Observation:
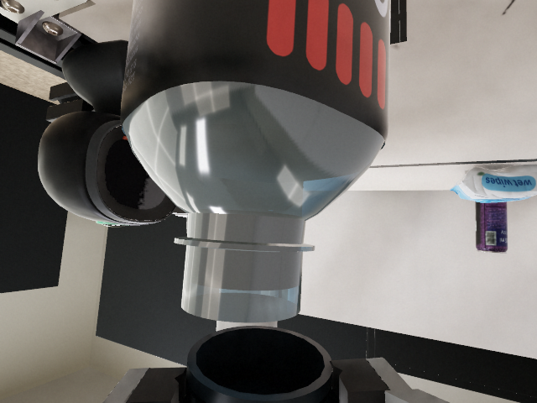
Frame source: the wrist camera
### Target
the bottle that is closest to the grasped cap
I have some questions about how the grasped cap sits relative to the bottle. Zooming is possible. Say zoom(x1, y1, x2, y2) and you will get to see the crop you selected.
zoom(80, 113, 370, 403)
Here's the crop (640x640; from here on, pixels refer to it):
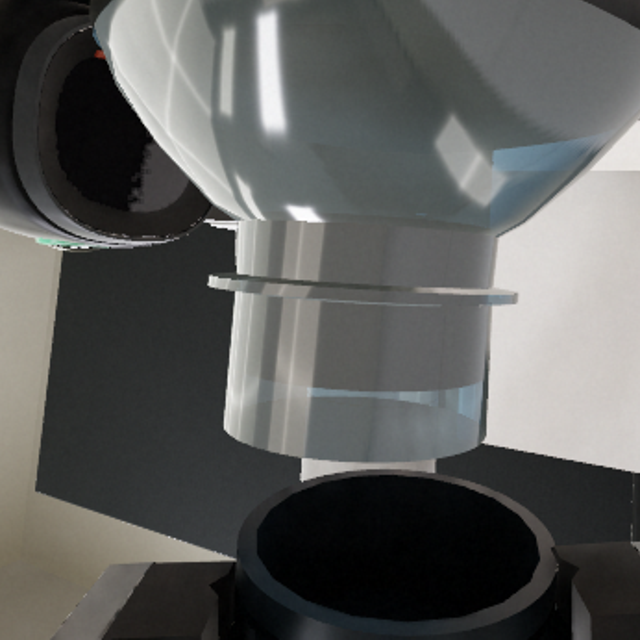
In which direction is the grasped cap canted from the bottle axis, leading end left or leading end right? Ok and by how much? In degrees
0°
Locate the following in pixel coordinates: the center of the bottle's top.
(356, 423)
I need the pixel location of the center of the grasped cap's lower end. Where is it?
(398, 531)
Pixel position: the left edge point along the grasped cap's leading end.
(241, 525)
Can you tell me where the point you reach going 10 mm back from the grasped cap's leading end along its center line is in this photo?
(393, 612)
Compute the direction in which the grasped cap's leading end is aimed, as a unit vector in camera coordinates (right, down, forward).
[0.06, -1.00, 0.00]
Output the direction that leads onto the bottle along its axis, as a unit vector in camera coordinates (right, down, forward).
[0.06, -0.99, 0.10]
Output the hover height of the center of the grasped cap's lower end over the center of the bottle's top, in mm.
12.9 mm
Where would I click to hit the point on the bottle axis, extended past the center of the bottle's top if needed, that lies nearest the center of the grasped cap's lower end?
(349, 530)
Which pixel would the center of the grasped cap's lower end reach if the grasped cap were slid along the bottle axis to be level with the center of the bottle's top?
(405, 425)
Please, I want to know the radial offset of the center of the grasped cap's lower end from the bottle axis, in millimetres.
6.1 mm
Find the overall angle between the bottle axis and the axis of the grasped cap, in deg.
6°
